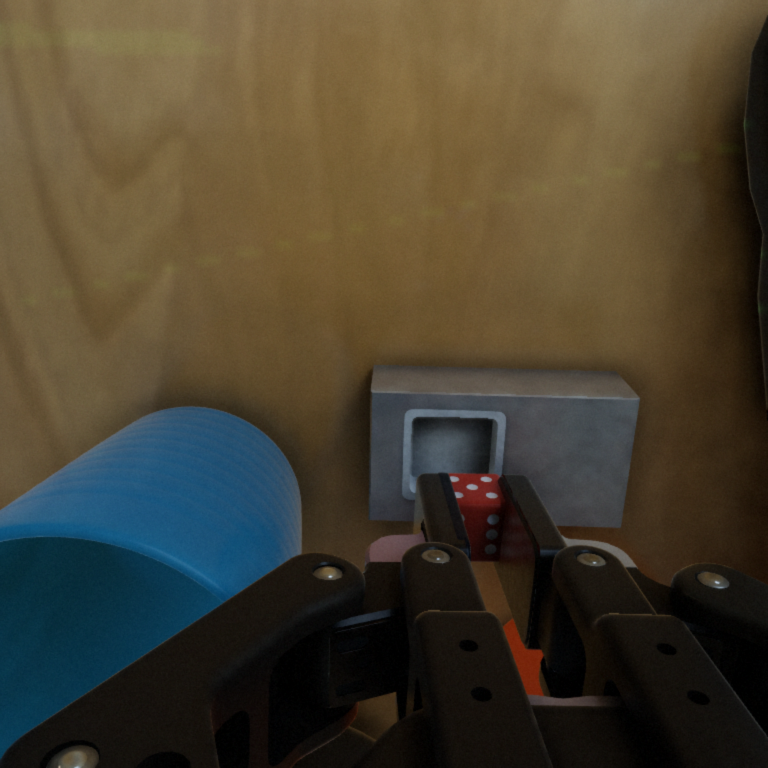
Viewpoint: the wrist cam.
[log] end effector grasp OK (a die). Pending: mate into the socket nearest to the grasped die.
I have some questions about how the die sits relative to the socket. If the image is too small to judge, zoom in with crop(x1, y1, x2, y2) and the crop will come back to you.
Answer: crop(320, 320, 560, 560)
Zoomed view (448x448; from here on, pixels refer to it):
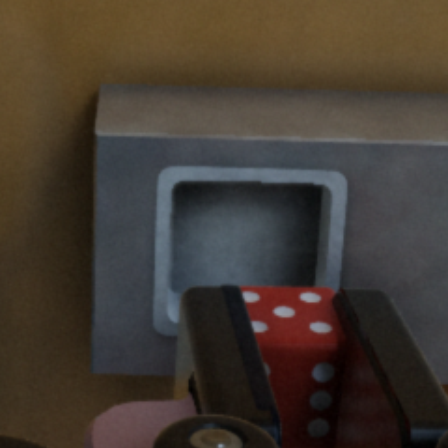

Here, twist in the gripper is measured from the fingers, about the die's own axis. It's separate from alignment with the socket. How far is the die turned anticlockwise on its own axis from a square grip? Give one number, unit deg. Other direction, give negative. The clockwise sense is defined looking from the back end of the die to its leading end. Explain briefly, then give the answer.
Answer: Across its leading end, its midline runs from (212, 335) to (330, 336)
Square in the fingers, that would run from (212, 333) to (330, 338)
So it's rolled about 2° anticlockwise
Final answer: 2

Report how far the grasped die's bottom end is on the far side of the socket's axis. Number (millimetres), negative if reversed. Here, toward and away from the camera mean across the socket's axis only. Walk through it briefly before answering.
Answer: Leading end at (271, 336), socket at (248, 255)
Gap along the axis ≈ 10.1 mm
Pushed straight in, it lands at (265, 300)
Its miss has a component of 47.4 px further from the camera
Scale that way ≈ 6.66 px/mm
Offset = 47.4 / 6.66 = 7.1 mm
Final answer: 7.1

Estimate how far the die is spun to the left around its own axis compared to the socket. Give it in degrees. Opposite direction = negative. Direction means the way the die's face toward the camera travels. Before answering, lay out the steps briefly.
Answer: Across its leading end, its midline runs from (212, 335) to (330, 336)
Matched to the socket, that would run from (212, 335) to (330, 336)
So it's rolled about 0°
Final answer: 0

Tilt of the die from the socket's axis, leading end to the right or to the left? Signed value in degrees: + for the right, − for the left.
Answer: -3

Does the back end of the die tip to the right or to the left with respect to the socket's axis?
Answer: right

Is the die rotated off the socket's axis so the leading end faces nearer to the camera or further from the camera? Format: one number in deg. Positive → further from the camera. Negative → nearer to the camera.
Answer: -1

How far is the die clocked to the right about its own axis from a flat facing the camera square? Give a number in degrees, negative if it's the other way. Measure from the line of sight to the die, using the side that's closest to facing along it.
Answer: 17
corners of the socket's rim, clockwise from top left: (171, 179), (333, 184), (321, 328), (166, 323)
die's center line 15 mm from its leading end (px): (288, 398)
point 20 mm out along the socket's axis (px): (259, 325)
